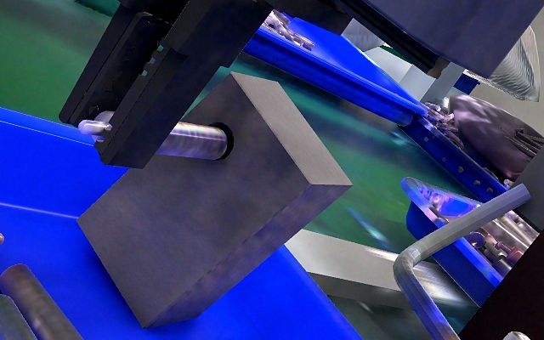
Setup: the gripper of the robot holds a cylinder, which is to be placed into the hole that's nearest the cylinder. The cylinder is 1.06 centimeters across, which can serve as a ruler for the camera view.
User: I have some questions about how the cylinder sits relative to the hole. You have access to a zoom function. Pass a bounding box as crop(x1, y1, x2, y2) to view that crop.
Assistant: crop(150, 90, 260, 200)
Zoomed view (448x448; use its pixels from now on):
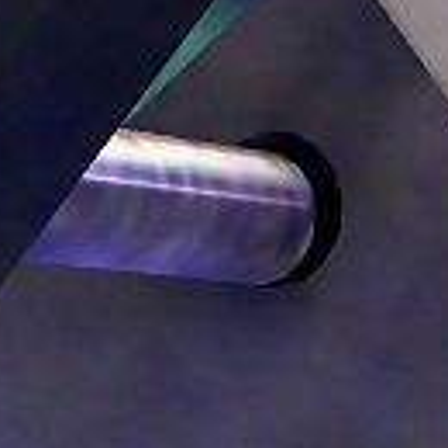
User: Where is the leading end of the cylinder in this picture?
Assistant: [263, 218]
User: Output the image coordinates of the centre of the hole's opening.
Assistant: [273, 209]
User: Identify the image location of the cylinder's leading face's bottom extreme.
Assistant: [257, 285]
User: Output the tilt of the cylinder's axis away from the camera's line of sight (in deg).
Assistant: 34
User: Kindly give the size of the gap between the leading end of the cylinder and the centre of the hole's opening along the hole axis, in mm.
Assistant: 1.5
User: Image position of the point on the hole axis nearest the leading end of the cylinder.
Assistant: [264, 208]
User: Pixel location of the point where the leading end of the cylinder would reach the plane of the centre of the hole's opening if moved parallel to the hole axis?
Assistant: [273, 219]
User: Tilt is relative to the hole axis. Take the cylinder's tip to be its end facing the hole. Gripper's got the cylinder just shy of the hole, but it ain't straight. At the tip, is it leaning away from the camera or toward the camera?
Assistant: Toward
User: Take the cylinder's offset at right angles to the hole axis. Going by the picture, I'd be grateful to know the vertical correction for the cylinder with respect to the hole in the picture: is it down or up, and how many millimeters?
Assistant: Up, 0.8 mm
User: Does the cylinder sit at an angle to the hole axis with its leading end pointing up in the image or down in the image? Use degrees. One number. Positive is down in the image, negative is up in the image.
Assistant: +1
